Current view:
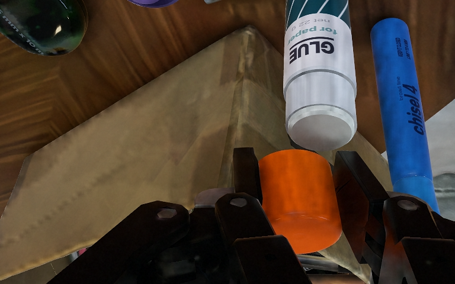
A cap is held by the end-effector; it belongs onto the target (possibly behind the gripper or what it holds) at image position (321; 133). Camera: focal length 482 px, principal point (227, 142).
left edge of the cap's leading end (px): (251, 175)
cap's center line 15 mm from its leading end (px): (294, 209)
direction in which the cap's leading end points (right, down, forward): [0.00, -0.78, 0.63]
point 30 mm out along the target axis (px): (323, 209)
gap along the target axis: 10.6 mm
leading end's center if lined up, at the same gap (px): (322, 158)

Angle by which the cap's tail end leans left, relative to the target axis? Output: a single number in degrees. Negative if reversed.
-5.9

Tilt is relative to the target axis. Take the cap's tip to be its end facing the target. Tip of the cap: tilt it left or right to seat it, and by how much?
Right by 5.9°

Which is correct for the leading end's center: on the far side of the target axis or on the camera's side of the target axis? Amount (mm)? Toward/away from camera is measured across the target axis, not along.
8.4 mm to the far side

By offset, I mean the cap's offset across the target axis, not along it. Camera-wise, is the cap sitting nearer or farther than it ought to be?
farther
